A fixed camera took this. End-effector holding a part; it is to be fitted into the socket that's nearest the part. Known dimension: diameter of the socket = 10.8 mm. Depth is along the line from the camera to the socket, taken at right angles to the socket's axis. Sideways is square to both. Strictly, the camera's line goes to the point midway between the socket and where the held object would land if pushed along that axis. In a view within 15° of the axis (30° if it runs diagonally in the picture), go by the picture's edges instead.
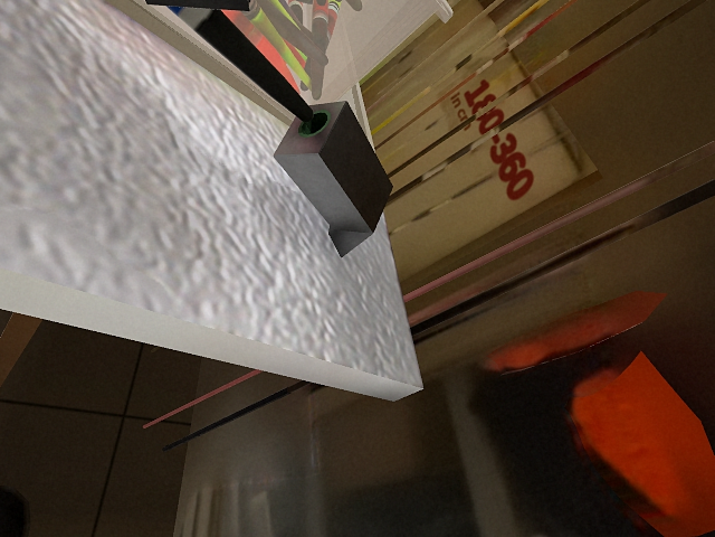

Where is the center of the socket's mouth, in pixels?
(314,123)
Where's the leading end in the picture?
(310,118)
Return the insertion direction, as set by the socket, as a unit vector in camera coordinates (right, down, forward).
[0.42, 0.49, 0.76]
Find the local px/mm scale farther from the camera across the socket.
1.5
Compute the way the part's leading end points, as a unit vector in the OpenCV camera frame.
[0.65, 0.45, 0.61]
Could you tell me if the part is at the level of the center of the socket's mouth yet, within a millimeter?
yes
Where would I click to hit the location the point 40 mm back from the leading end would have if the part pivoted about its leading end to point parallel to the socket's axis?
(235,4)
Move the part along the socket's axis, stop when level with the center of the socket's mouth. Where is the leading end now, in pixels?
(311,120)
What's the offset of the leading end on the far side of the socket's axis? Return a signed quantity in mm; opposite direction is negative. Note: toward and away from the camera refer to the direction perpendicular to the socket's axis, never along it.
3
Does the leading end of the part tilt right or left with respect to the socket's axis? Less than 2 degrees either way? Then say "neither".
right
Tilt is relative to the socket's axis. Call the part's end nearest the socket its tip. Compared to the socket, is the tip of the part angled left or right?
Right.
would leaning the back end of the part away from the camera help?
no
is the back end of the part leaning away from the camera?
yes
